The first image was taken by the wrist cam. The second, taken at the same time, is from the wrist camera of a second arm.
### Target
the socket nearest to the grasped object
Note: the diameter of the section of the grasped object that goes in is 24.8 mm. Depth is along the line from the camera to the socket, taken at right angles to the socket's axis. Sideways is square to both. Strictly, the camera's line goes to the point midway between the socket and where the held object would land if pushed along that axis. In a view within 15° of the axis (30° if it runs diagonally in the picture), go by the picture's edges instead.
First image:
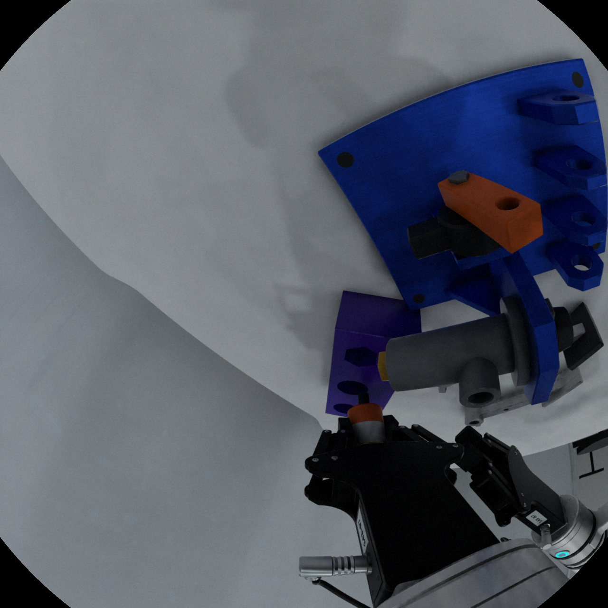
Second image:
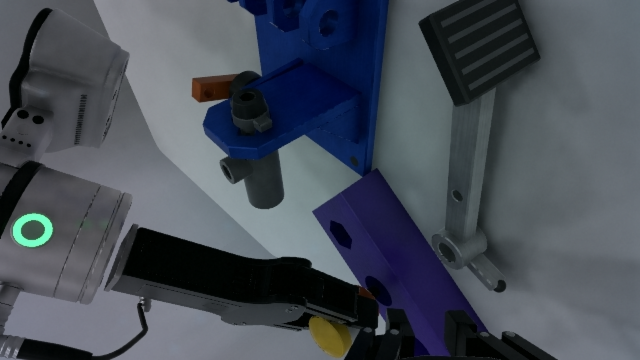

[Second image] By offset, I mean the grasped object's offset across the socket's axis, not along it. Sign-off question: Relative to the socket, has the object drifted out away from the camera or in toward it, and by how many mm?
In toward the camera, 9.8 mm
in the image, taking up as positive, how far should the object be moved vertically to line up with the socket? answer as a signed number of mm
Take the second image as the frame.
-1.5 mm
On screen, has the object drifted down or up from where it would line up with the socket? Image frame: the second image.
Up
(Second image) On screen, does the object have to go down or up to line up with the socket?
Down
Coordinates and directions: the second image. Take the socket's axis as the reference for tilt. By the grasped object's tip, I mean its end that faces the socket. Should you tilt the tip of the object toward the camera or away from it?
toward
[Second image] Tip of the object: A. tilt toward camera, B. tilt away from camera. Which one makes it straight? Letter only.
A
